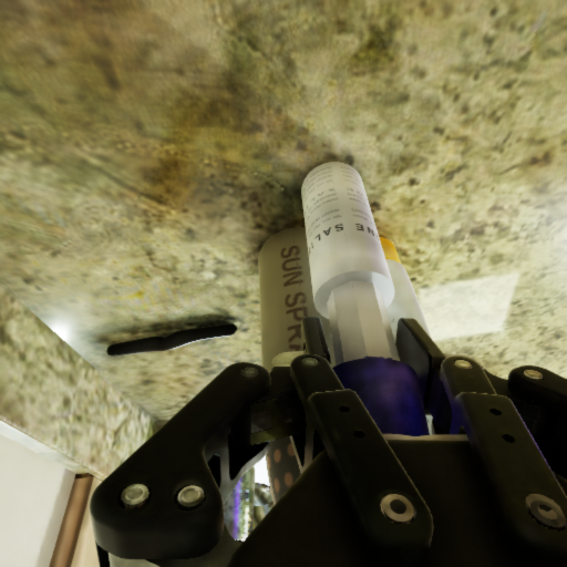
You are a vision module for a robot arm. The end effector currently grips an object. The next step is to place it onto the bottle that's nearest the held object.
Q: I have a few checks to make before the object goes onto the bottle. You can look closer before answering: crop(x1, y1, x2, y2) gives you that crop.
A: crop(290, 330, 450, 490)
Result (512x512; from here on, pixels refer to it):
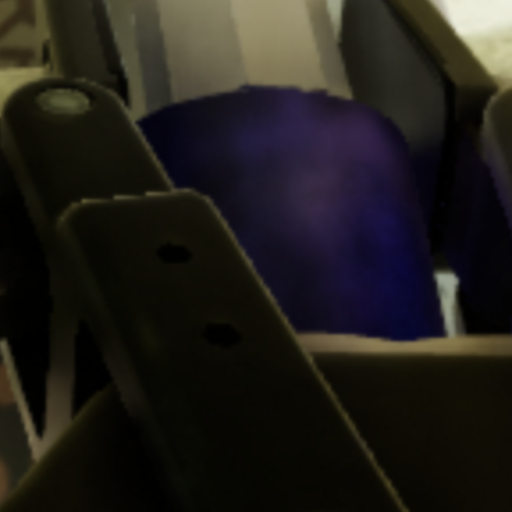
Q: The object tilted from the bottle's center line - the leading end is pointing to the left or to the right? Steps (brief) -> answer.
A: Leading end at (250, 165)
10 mm back along its center line: (261, 248)
If it were straight, that would be at (266, 248)
The difference has a component of 5.2 px to the left
At about 9.22 px/mm, that's 5.2 / 9.22 = 0.6 mm
Its tail end leans asin(0.6 / 10) = 3° that way, so its leading end points to the right
=> Right
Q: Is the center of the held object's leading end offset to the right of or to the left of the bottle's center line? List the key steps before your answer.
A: Leading end at (250, 165), bottle at (254, 137)
Gap along the axis ≈ 3.2 mm
Pushed straight on, it lands at (245, 140)
Its miss has a component of 9.7 px to the left
Scale that way ≈ 8.7 px/mm
Offset = 9.7 / 8.7 = 1.1 mm
=> Left
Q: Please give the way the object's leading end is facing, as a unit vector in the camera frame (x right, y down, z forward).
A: [0.01, -0.75, 0.66]
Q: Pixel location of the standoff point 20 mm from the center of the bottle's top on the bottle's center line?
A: (289, 305)
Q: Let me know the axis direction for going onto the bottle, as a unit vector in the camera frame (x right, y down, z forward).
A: [-0.04, -0.74, 0.67]
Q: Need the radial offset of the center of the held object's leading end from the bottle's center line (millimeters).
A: 1.2
